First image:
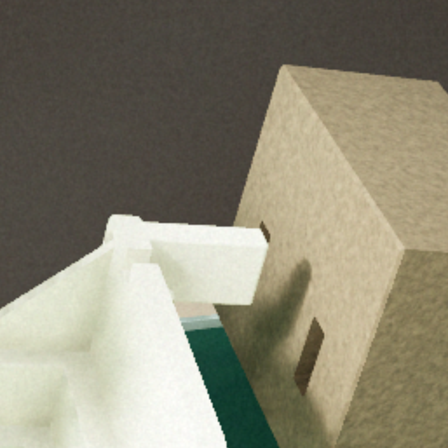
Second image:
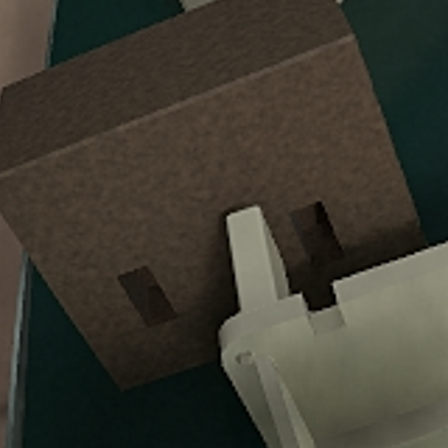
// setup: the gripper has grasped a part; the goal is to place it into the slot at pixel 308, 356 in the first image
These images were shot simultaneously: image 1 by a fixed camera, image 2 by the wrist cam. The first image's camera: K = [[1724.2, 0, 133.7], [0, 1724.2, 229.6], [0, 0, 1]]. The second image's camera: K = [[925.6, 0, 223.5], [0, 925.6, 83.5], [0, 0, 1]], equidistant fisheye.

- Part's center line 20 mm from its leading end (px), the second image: (273,337)
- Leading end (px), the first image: (256,267)
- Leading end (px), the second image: (254,238)
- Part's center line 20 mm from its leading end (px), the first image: (137,261)
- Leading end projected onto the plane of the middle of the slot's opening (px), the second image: (246,199)
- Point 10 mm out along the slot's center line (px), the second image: (328,275)
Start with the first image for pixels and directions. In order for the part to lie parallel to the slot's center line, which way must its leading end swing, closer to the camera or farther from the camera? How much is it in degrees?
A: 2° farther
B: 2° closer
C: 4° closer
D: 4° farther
A
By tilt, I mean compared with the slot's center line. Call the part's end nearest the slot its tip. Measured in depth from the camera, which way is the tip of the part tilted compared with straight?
Toward the camera
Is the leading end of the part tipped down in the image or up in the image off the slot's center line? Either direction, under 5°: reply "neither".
neither
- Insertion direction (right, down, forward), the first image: [0.95, 0.07, 0.31]
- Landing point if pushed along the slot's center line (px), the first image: (313,271)
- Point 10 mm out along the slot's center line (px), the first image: (251,353)
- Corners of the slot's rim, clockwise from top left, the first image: (314,314), (325,334), (303,398), (293,377)
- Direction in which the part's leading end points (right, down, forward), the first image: [0.96, 0.06, 0.28]
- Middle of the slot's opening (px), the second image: (317,235)
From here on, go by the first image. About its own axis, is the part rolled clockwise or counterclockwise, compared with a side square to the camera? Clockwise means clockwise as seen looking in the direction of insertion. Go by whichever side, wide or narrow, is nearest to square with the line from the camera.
Clockwise
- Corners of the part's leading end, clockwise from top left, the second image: (224,214), (258,202), (283,262), (251,272)
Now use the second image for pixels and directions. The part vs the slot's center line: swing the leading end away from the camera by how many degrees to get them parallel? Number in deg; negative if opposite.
2
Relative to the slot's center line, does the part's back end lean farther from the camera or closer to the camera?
Farther
